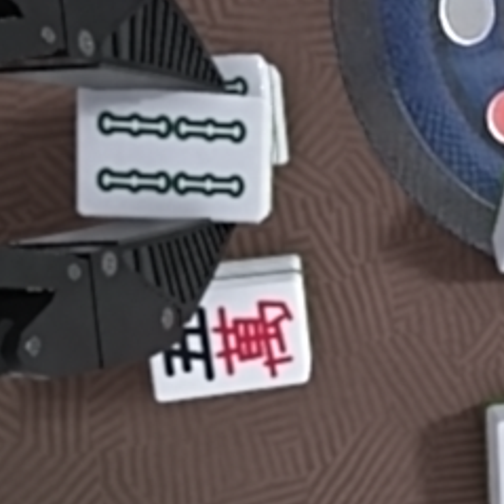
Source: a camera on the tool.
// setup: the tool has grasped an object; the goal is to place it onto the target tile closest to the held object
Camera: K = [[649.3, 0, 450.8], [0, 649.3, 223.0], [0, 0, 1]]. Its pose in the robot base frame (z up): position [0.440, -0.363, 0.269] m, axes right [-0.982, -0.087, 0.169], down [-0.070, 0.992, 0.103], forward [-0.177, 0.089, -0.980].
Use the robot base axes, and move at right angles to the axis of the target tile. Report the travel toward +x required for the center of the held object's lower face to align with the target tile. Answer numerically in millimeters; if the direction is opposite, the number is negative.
2.8

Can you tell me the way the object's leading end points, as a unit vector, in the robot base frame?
[0.00, 0.00, -1.00]

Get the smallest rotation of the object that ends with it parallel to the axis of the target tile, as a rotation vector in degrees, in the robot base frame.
[0, 0, 0]

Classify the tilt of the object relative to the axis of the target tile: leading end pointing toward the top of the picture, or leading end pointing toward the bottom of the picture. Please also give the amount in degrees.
0 deg

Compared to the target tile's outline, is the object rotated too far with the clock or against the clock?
with

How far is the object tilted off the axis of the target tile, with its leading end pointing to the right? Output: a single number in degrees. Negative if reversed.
0

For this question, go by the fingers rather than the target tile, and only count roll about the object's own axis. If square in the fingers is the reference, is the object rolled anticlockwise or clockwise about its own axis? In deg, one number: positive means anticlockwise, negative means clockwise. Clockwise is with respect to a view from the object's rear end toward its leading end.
-6

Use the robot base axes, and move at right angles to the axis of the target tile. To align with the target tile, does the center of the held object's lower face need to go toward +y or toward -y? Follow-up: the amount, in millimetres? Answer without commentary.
-y, 12.8 mm

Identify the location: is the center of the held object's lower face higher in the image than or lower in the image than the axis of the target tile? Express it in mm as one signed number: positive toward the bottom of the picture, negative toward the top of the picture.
13.0

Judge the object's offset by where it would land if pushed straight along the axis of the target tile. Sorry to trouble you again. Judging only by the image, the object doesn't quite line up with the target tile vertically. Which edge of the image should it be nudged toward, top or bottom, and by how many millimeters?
Top, 13.0 mm

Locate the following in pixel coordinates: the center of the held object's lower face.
[192, 155]

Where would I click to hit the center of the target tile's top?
[186, 114]

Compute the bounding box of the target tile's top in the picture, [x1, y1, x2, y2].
[95, 53, 272, 176]

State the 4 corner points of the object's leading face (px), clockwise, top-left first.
[107, 91], [275, 103], [271, 215], [106, 208]

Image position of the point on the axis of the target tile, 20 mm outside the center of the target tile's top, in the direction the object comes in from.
[170, 109]

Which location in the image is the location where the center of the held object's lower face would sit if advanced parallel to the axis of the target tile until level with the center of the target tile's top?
[193, 155]

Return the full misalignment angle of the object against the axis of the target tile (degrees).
0 deg
